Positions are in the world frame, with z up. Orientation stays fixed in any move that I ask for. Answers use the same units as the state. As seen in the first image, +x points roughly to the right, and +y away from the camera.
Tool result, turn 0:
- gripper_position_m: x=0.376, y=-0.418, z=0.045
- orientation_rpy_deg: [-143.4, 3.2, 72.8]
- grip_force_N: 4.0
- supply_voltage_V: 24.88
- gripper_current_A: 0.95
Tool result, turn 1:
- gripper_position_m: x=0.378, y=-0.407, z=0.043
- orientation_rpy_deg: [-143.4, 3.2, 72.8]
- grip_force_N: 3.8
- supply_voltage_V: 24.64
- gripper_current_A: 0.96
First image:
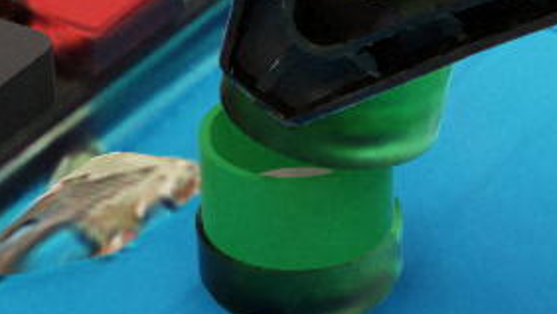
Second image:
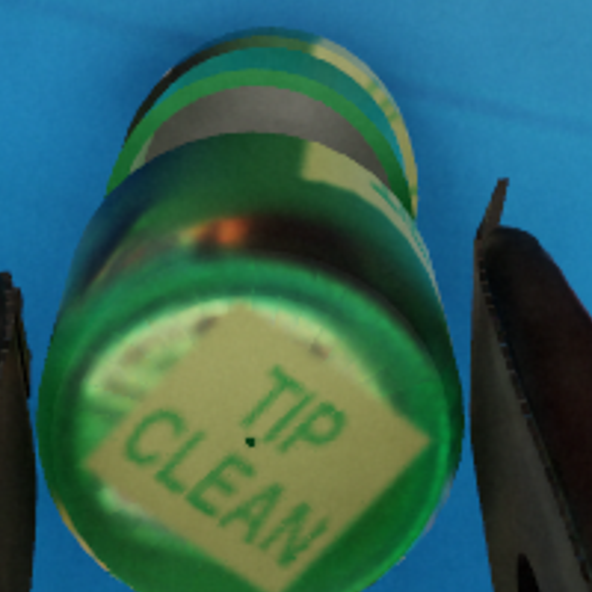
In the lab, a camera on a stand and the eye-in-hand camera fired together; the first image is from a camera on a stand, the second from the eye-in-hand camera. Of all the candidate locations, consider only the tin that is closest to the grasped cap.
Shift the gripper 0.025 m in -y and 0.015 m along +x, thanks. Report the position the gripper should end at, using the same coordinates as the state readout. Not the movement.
x=0.393, y=-0.432, z=0.043

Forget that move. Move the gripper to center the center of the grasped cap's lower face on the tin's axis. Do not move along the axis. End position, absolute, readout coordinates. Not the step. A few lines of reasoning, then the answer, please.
Now at x=0.378, y=-0.407, z=0.043
Move by x=-0.005, y=0.002, z=0.000
x: 0.378 - 0.005 = 0.373
y: -0.407 + 0.002 = -0.405
z: 0.043 + 0.000 = 0.043
Answer: x=0.373, y=-0.405, z=0.043

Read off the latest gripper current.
0.96 A

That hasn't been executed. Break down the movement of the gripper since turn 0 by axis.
x=0.002, y=0.011, z=-0.002
